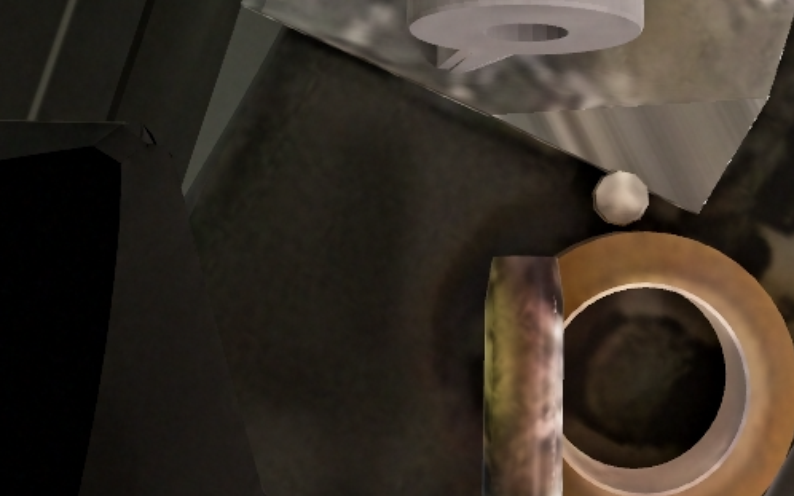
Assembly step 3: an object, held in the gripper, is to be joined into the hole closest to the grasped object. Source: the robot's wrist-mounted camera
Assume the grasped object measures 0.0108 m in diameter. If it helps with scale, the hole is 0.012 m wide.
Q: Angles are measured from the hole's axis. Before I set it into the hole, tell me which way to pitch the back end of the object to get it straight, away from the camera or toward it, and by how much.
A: Away from the camera by 5°

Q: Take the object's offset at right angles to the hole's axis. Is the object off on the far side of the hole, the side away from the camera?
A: Yes

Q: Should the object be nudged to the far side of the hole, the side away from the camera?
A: No
